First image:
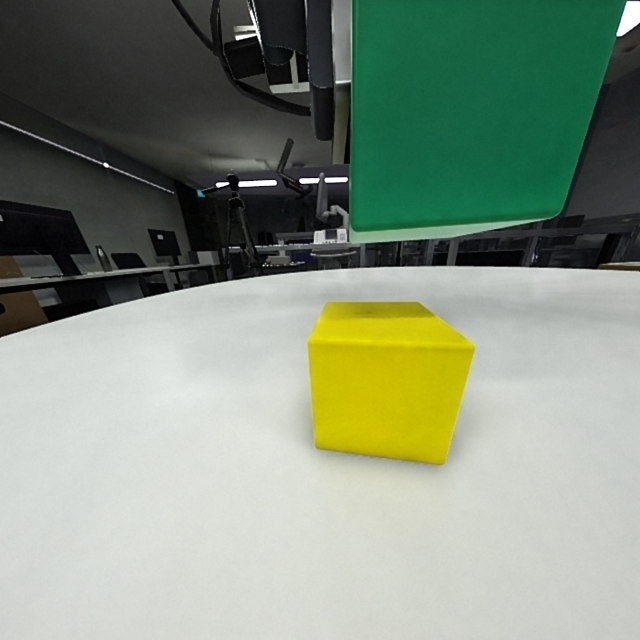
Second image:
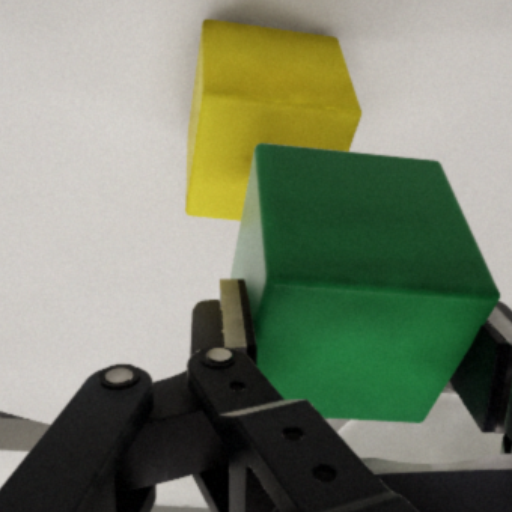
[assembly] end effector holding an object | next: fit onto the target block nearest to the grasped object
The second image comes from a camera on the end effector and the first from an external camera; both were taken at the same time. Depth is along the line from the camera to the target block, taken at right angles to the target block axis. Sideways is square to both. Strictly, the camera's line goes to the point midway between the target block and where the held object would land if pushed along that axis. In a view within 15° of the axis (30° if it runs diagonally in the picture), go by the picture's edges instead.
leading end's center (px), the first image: (416, 235)
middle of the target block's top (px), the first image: (376, 315)
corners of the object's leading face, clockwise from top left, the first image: (351, 232), (565, 216), (453, 237), (349, 244)
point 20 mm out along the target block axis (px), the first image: (379, 265)
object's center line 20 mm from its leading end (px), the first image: (422, 172)
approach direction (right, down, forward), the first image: [0.04, 0.94, 0.33]
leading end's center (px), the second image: (327, 221)
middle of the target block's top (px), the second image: (268, 168)
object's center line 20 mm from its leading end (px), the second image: (337, 270)
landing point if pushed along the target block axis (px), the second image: (314, 158)
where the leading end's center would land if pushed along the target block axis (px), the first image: (407, 311)
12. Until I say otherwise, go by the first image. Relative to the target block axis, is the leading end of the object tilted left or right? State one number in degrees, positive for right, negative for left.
1
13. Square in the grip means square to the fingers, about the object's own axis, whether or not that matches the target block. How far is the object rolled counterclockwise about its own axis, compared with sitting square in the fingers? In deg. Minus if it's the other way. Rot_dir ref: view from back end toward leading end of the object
-7
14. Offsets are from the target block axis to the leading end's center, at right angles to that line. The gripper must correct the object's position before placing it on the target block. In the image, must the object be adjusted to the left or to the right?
To the left
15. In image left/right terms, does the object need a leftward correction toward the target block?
Yes
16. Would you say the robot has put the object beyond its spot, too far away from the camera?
Yes
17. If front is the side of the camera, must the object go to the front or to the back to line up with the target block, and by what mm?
To the front, 8.6 mm.
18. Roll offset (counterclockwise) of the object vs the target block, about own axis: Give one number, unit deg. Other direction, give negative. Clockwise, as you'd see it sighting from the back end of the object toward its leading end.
1
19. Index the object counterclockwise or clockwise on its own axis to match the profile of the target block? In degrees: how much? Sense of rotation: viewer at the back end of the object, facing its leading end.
1° clockwise
